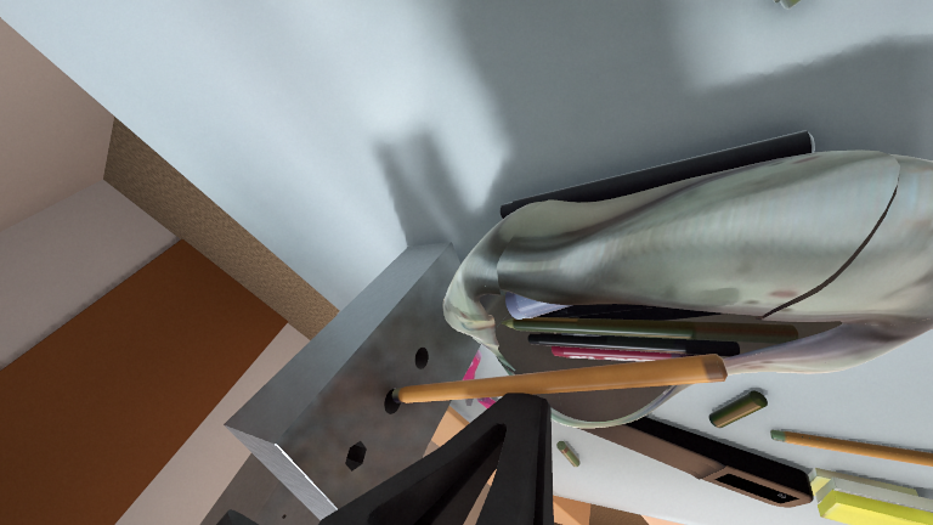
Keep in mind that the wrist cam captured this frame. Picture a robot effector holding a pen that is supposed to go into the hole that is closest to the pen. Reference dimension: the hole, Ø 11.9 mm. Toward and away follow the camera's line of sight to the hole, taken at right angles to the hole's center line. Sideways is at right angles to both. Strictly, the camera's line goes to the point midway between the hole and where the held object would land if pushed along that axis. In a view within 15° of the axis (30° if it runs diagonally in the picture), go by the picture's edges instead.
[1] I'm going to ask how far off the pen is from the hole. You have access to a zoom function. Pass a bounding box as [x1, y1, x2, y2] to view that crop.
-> [320, 330, 450, 460]
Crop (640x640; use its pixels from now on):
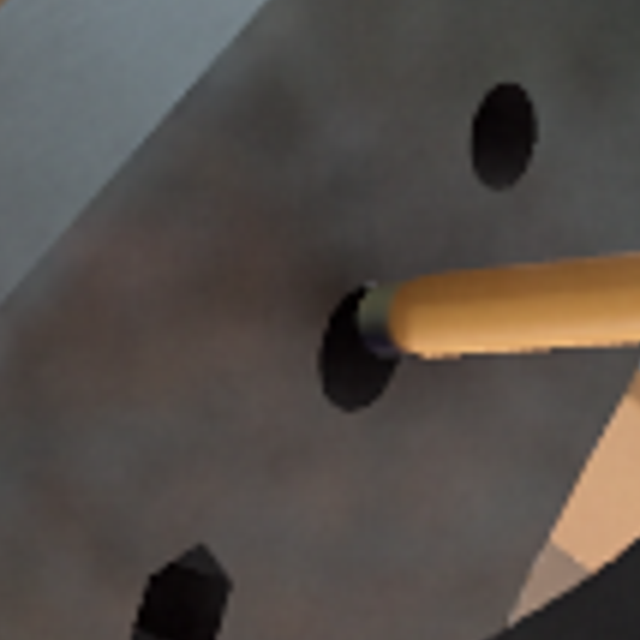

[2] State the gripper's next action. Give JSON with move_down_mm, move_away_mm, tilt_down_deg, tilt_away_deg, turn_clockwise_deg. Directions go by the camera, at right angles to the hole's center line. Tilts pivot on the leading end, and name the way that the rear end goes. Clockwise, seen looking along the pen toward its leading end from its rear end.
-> {"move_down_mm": 2.7, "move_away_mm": 0.2, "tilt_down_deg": 10, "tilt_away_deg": 9, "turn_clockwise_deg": 0}
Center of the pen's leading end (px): (374, 319)
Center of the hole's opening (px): (362, 347)
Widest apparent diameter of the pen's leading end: 70 px
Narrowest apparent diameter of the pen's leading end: 50 px
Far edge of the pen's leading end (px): (399, 323)
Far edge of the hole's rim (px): (401, 354)
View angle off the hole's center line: 49°
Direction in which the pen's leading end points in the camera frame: [-0.78, 0.27, 0.56]
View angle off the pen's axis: 41°

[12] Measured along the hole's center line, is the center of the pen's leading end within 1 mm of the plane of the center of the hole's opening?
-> Yes
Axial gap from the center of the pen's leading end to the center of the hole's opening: 1 mm
